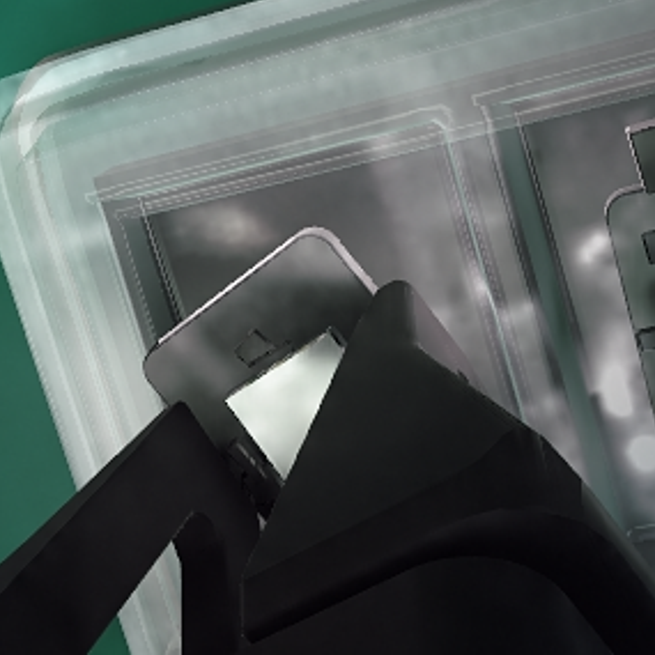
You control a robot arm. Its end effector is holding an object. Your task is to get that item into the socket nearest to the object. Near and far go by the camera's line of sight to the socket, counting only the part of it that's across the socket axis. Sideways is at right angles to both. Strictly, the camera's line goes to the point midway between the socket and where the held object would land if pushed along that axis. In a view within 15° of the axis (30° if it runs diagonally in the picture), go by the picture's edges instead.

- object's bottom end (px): [327, 408]
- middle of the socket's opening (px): [333, 399]
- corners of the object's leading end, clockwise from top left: [140, 354], [319, 216], [523, 464], [335, 587]
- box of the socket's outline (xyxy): [100, 116, 570, 644]
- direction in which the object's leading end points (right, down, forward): [0.21, -0.24, 0.95]
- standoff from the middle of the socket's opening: 9 mm
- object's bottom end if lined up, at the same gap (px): [321, 426]
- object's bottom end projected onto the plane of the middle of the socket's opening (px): [339, 382]
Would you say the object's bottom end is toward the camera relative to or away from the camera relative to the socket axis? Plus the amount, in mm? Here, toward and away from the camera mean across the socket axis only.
toward, 2 mm
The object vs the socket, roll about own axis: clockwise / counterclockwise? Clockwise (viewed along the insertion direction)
counterclockwise
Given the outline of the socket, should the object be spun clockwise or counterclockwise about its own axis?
clockwise
